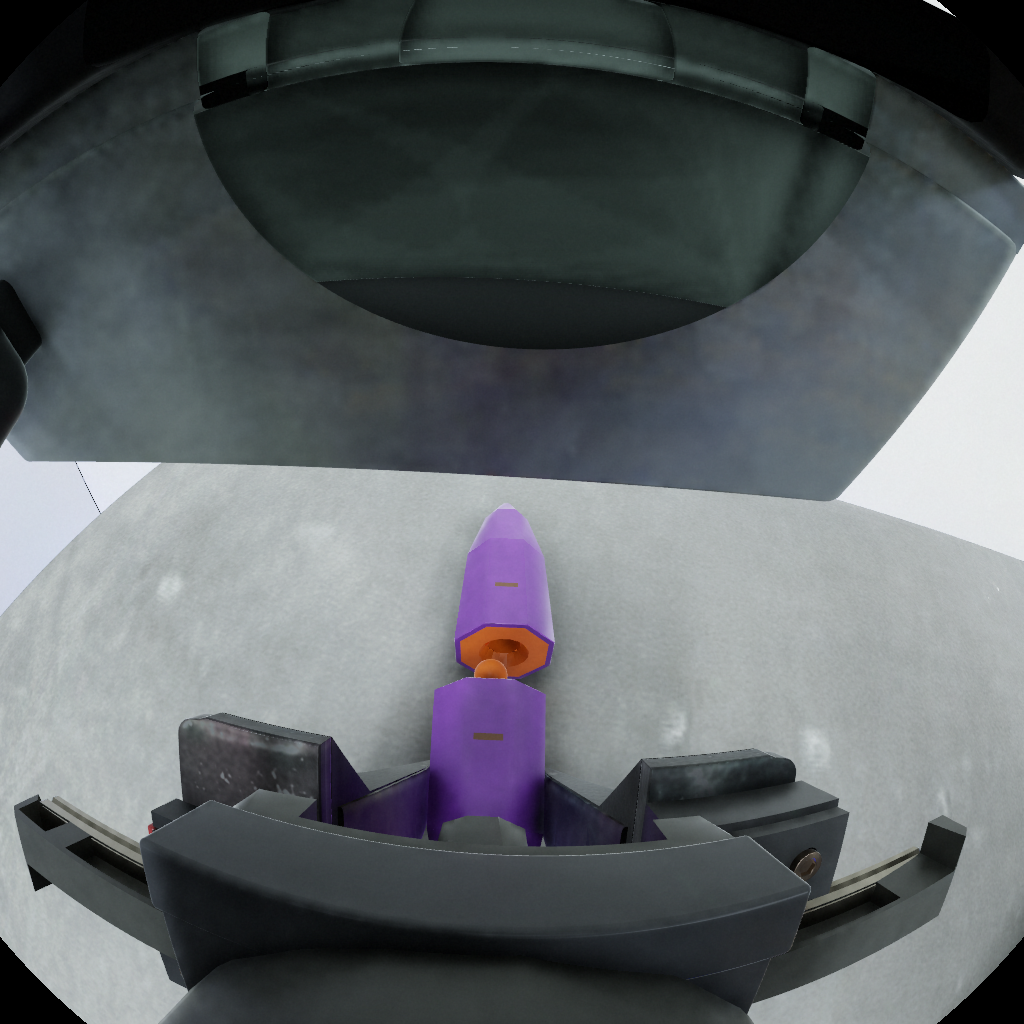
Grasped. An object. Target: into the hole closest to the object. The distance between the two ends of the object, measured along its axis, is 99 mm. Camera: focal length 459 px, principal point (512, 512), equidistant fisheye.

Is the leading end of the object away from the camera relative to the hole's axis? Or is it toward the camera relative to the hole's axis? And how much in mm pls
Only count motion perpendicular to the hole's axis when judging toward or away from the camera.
Toward, 3.1 mm
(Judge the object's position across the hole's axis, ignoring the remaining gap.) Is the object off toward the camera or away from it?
toward
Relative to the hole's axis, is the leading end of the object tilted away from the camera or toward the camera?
Toward
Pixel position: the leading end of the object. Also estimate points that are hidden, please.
(491, 661)
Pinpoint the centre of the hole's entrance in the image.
(503, 653)
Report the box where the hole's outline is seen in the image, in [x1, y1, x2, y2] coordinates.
[480, 639, 527, 665]
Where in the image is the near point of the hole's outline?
(504, 639)
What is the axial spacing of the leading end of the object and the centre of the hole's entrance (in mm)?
5.4 mm
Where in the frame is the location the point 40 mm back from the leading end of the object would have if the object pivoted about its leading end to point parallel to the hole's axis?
(487, 772)
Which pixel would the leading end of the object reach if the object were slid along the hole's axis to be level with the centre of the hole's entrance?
(491, 648)
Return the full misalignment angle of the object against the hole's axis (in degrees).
4°
